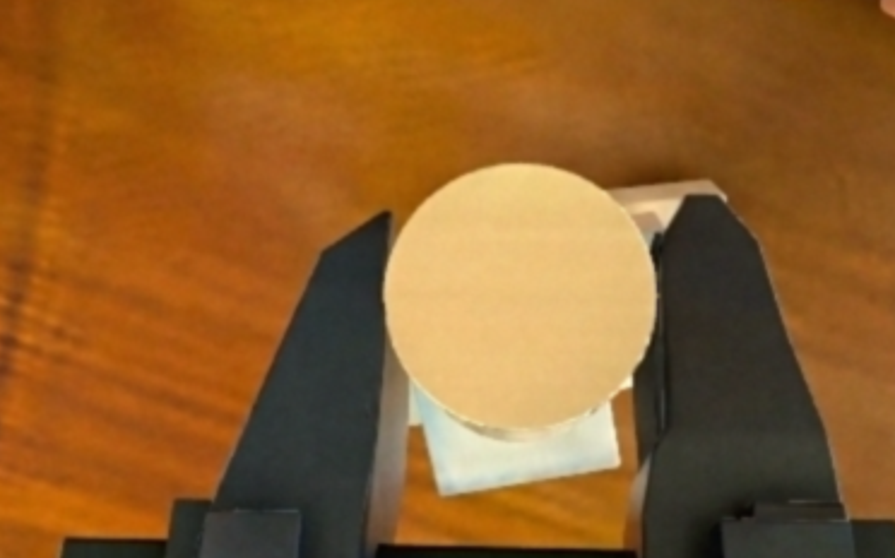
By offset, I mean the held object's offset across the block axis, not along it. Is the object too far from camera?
No
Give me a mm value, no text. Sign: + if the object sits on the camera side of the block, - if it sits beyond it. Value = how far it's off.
19
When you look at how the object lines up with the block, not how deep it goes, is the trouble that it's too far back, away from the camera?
No
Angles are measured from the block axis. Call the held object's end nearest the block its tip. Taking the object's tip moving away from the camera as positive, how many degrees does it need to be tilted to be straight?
-29°
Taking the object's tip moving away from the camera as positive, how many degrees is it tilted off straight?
29°
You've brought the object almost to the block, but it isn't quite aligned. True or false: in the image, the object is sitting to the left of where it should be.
False
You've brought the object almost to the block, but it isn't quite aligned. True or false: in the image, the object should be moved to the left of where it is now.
True
